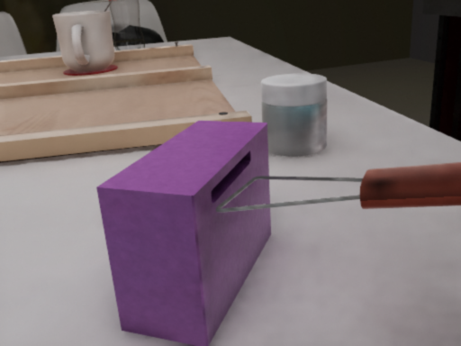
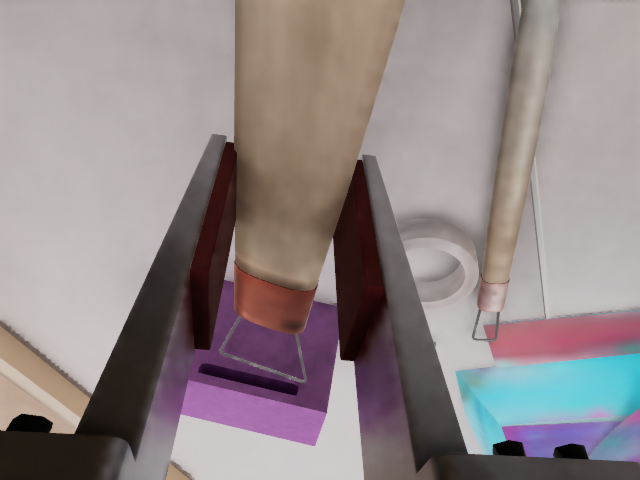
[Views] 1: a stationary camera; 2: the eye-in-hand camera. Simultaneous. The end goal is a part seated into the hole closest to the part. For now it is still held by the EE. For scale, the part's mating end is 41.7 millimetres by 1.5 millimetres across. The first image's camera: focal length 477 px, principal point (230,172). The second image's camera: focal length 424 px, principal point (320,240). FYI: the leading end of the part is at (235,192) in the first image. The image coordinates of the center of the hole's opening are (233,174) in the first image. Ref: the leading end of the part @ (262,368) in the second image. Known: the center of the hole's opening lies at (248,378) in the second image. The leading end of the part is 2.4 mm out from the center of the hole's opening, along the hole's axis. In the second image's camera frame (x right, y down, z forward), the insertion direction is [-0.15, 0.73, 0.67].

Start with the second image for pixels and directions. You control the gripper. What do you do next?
Swing the part's tail end 9° away from the camera, pivoting on its leading end. Turn it 5° counterclockwise, as seen from its tail end. Move the part 5.7 mm left and 4.3 mm toward the camera. Then guide it straight in.

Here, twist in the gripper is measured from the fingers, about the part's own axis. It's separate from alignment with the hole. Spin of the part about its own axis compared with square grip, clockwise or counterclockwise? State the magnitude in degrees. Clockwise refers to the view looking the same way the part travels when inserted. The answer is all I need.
clockwise, 16°
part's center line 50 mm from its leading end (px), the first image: (370,185)
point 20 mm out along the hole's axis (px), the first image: (283,178)
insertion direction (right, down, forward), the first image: [-0.94, -0.07, 0.34]
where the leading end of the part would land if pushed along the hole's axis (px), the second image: (262,370)
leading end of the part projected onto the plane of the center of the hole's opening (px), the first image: (229,192)
